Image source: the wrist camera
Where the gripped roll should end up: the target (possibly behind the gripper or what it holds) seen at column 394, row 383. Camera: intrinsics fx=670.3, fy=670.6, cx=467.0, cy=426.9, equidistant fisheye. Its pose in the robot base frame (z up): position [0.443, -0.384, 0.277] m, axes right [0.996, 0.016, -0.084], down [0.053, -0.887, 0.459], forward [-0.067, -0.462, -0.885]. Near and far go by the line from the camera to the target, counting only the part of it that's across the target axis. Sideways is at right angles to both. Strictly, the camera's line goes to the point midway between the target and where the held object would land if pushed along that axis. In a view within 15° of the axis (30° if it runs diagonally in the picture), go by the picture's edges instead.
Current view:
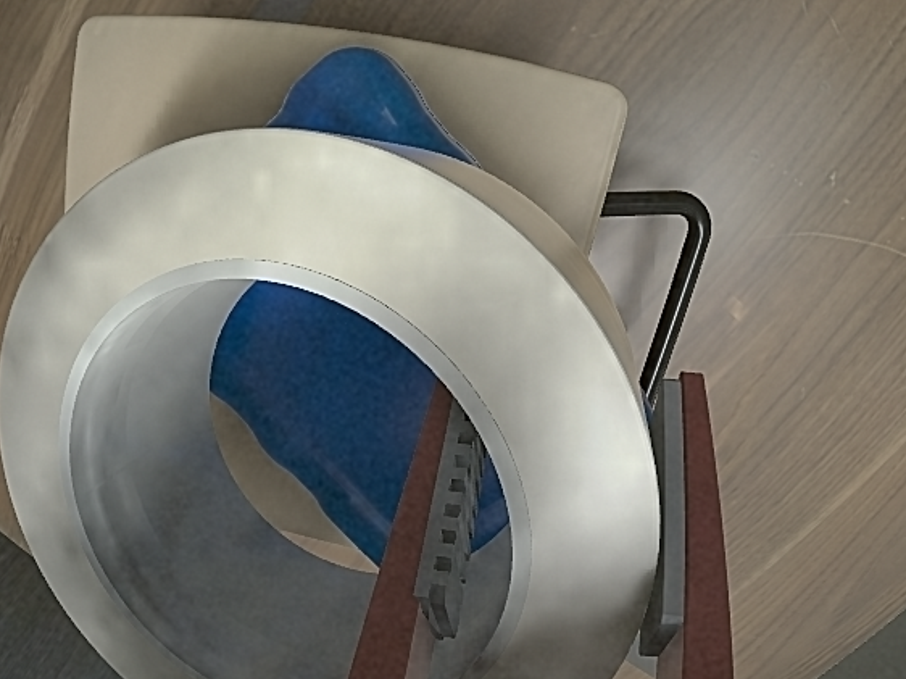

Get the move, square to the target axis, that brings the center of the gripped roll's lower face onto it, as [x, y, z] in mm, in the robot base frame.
[3.9, 4.2, 0.0]
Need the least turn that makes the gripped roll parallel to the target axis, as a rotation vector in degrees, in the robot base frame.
[6, 6, 0]
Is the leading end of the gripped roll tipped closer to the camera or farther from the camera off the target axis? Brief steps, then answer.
Leading end at (365, 427)
30 mm back along its center line: (311, 486)
If it were straight, that would be at (328, 505)
The difference has a component of 7.9 px closer to the camera
At about 4.48 px/mm, that's 7.9 / 4.48 = 1.8 mm
Its back end leans asin(1.8 / 30) = 3° that way, so its leading end points farther from the camera
Answer: Farther
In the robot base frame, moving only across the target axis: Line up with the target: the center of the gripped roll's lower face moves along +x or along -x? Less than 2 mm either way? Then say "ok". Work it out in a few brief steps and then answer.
Move right ≈ 1.8 mm, along [0.91, -0.42, 0.00]
Move farther from the camera ≈ -5.4 mm, along [-0.42, -0.91, 0.00]
x: 1.8 × 0.91 + -5.4 × -0.42 = 3.9 mm
Answer: +x
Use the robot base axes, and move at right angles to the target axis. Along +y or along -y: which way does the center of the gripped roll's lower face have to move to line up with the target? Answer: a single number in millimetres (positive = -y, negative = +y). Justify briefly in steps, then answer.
Move right ≈ 1.8 mm, along [0.91, -0.42, 0.00]
Move farther from the camera ≈ -5.4 mm, along [-0.42, -0.91, 0.00]
y: 1.8 × -0.42 + -5.4 × -0.91 = 4.2 mm
Answer: -4.2
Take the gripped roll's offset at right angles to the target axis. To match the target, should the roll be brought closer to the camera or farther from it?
Closer
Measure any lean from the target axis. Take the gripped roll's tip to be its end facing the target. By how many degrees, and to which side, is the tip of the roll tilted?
8° to the right
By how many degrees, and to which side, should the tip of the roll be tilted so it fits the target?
8° to the left
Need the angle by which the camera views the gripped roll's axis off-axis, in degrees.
28°
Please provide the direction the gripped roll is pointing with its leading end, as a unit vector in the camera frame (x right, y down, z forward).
[0.18, -0.35, 0.92]
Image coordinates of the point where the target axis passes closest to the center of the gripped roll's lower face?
(382, 410)
